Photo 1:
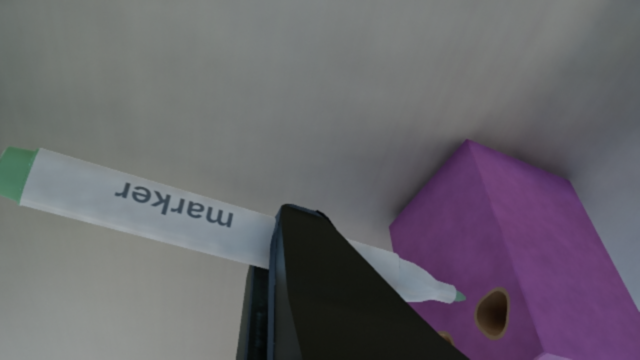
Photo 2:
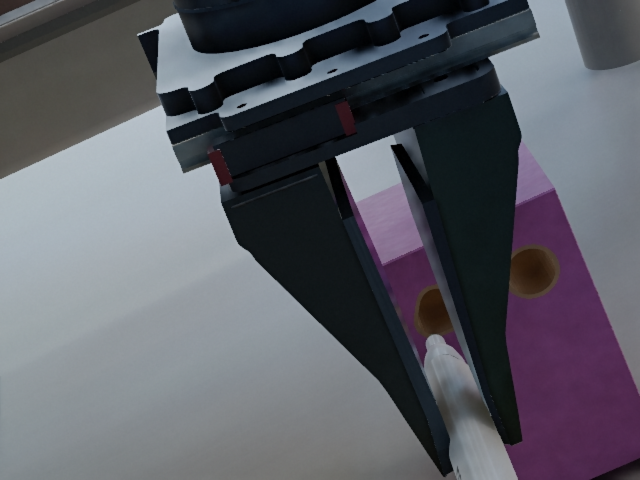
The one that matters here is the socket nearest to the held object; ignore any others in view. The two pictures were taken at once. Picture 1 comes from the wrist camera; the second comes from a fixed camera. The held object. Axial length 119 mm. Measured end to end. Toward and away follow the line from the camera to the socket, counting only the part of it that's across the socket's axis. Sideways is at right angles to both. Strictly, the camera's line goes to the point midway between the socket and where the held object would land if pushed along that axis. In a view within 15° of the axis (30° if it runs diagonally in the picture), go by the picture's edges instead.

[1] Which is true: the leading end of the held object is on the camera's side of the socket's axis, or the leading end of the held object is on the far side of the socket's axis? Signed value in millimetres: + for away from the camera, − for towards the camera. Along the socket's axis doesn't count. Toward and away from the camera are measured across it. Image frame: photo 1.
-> -3.7

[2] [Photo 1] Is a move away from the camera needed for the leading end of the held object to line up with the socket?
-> yes

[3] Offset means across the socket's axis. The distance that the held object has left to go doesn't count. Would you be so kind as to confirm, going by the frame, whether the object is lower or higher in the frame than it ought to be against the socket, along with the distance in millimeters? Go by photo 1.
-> Higher, 1.9 mm

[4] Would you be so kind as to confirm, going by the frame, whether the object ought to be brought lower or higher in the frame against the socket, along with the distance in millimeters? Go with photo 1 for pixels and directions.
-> Lower, 1.9 mm
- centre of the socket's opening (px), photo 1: (492, 313)
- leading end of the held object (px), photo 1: (464, 298)
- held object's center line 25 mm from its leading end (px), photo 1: (389, 277)
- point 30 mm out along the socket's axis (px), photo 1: (407, 289)
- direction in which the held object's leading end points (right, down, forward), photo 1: [0.89, 0.30, 0.35]
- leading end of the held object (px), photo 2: (432, 335)
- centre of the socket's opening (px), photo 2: (439, 311)
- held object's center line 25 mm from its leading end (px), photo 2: (447, 376)
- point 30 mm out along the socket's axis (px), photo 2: (458, 359)
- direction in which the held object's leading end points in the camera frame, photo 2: [-0.09, -0.35, 0.93]
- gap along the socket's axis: 13.7 mm
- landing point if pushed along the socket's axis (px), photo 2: (424, 314)
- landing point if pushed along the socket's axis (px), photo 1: (502, 309)
